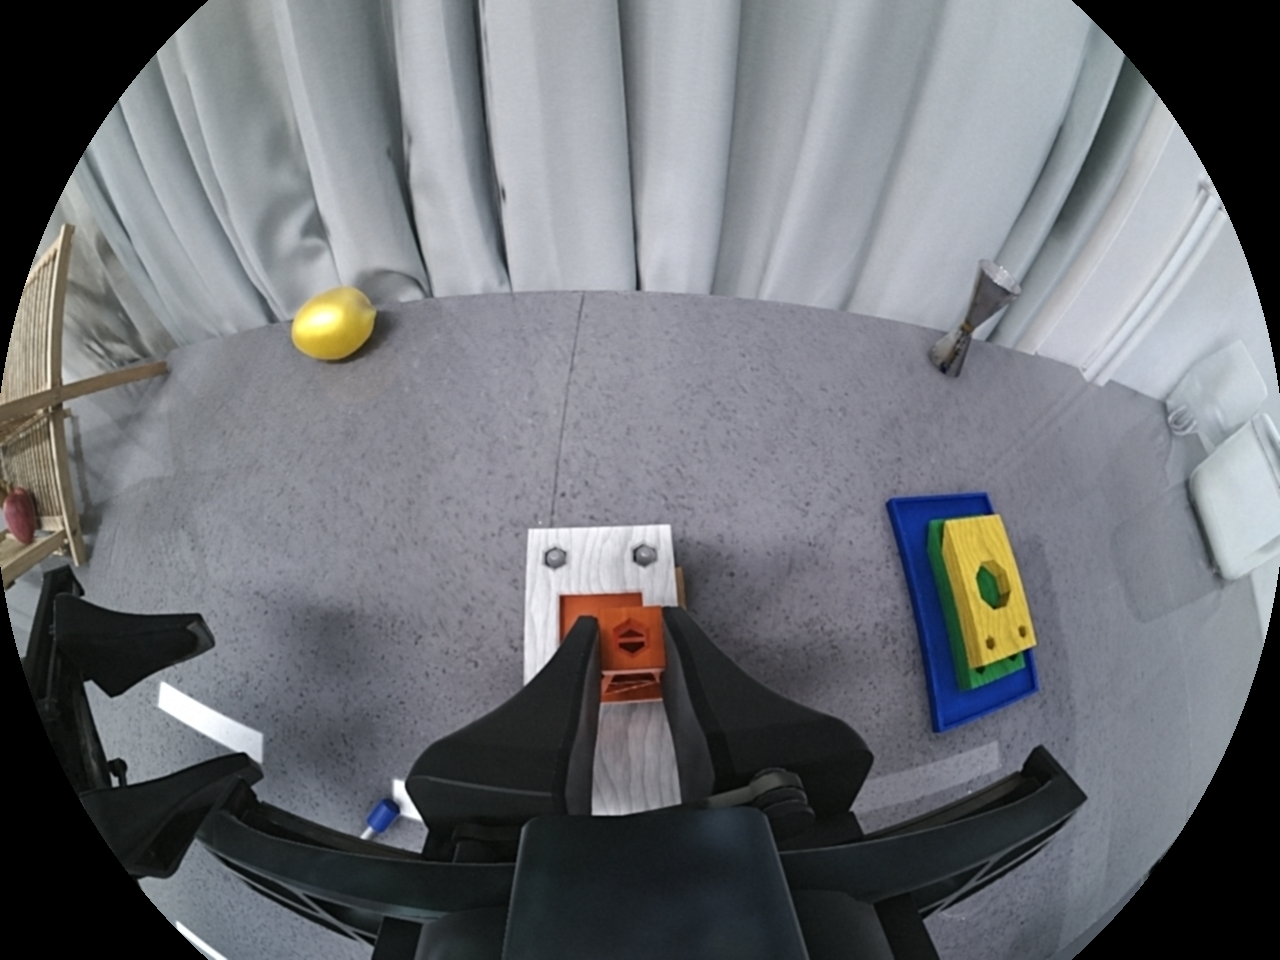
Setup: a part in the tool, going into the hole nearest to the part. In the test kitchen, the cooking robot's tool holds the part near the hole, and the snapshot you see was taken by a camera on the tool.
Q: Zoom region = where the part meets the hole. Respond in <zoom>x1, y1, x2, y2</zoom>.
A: <zoom>470, 550, 730, 810</zoom>
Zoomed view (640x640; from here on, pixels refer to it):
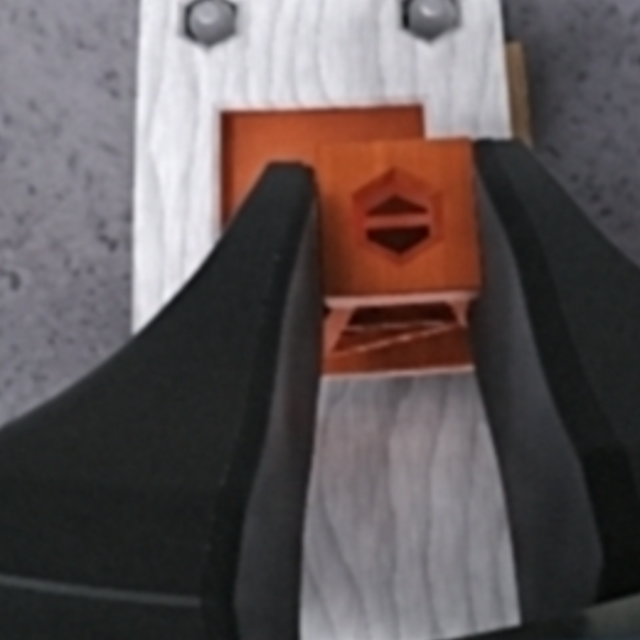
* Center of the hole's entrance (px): [324, 206]
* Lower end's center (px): [396, 271]
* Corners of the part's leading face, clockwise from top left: [286, 174], [492, 163], [511, 366], [294, 379]
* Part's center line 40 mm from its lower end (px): [398, 217]
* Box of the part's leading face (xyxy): [286, 163, 511, 379]
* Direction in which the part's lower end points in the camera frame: [-0.02, 0.52, 0.85]
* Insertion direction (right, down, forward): [-0.03, 0.50, 0.87]

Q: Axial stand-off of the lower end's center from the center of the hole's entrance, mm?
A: Hard to tell when looking along the axis: roughly 0 to 9 mm. A look from the side would settle it.

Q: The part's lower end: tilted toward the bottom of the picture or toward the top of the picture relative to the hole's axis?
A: Down

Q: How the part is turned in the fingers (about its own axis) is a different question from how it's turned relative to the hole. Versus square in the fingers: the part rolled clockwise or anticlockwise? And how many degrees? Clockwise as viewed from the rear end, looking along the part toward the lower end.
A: Anticlockwise, 1°

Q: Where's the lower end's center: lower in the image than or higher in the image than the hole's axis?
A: Lower

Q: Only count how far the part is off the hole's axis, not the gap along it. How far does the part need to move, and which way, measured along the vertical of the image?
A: 9.7 mm toward the top
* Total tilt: 2°
